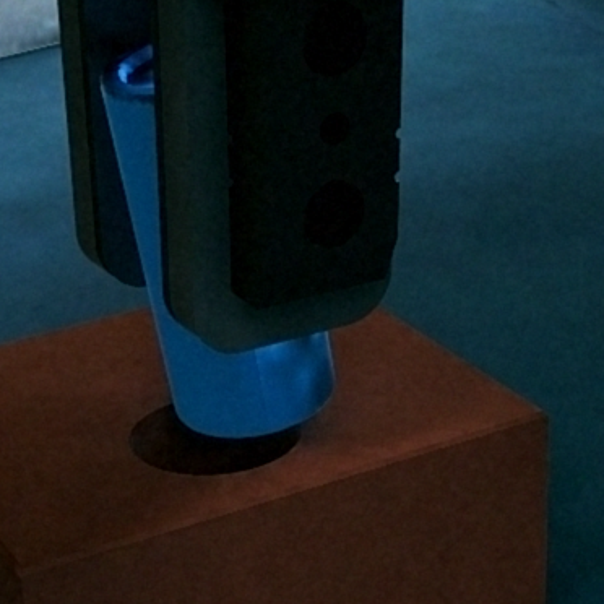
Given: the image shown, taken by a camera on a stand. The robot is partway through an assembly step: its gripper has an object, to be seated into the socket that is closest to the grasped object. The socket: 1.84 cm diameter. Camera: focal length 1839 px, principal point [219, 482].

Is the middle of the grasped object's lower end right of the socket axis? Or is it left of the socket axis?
Right
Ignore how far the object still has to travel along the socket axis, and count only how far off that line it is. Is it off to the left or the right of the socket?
right
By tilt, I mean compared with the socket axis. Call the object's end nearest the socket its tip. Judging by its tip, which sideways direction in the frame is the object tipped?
Right
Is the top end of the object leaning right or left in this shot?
Left.
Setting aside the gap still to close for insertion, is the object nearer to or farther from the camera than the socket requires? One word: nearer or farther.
farther
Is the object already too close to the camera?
No
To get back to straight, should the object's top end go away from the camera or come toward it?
Away
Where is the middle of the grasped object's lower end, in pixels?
[255, 395]
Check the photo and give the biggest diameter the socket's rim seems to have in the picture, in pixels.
173 px
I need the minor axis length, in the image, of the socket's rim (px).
79 px
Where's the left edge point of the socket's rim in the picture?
[128, 439]
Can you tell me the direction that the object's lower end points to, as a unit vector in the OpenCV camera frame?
[0.18, 0.82, 0.54]
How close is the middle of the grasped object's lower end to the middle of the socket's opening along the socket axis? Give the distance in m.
0.003 m
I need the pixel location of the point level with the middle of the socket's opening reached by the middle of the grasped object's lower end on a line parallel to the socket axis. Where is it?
[257, 418]
